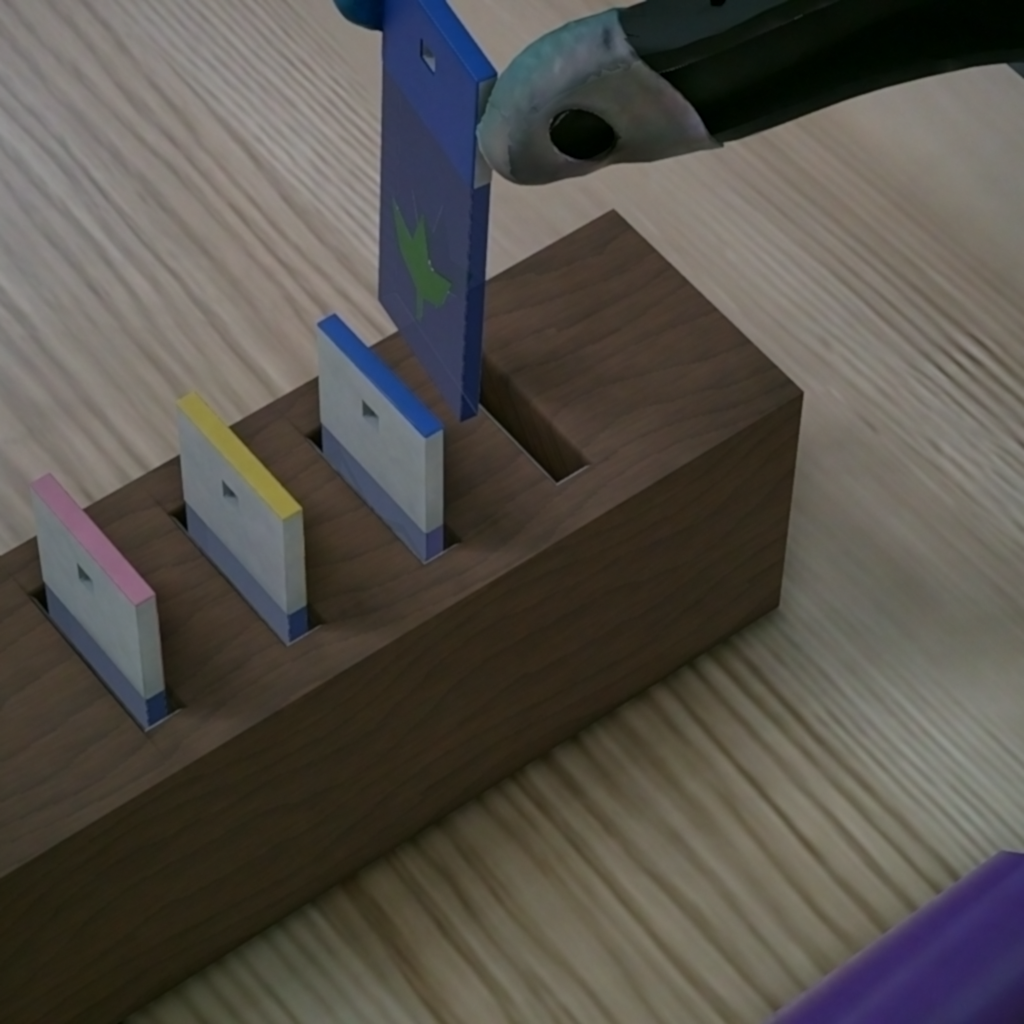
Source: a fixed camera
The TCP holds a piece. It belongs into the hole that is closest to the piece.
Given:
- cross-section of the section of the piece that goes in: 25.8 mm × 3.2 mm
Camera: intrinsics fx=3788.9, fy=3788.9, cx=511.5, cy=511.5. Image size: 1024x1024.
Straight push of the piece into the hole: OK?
Not yet. Swing the piece's top 3 degrees away from the camera, pivoting on its lower end. Twist it 8 degrees counterclockwise, as seen from its top. Shift the piece 12.8 mm right and 7.4 mm toward the camera. Then guide it straight in.
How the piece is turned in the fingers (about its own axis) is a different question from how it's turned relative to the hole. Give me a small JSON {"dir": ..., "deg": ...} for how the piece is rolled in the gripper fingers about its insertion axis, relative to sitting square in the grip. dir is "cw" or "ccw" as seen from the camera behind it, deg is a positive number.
{"dir": "cw", "deg": 7}
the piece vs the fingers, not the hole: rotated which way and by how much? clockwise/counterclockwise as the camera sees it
clockwise, 7°
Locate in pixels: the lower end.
[427, 357]
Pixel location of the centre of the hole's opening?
[513, 411]
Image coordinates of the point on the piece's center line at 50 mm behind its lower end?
[435, 138]
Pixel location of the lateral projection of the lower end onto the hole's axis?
[513, 396]
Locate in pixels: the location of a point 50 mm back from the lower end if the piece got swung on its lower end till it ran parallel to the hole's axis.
[425, 123]
